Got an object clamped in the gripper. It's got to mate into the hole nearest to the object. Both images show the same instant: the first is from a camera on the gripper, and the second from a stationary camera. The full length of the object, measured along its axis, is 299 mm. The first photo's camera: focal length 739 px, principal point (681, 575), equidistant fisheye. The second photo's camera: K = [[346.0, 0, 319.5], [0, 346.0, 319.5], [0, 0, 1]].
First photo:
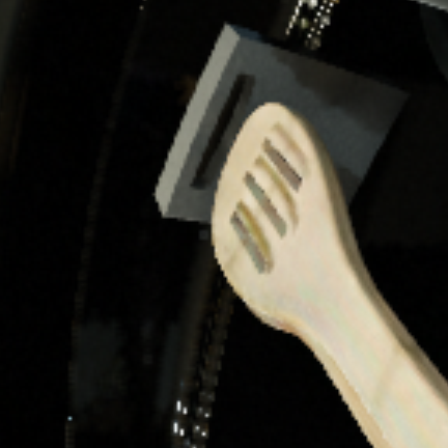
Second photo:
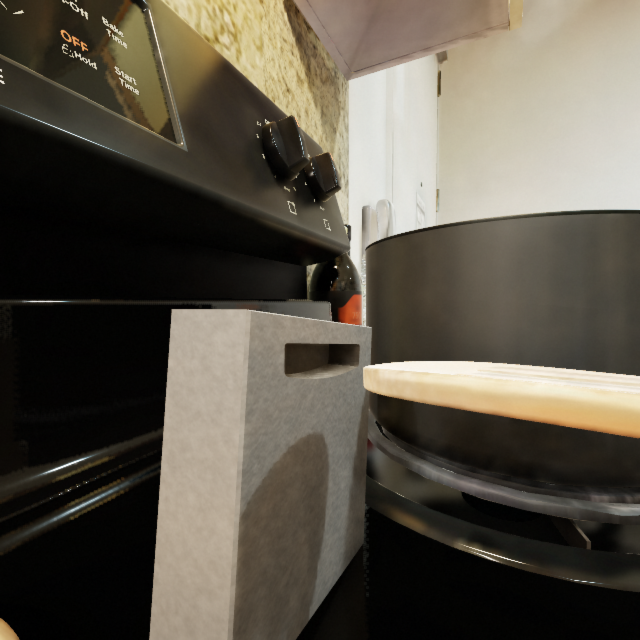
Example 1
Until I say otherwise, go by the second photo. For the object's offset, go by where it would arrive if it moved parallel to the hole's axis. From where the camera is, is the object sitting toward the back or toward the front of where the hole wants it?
front
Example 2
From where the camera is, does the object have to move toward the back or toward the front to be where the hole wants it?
back
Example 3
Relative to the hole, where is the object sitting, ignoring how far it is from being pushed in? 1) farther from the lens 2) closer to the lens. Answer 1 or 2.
2
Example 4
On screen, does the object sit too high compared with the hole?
No
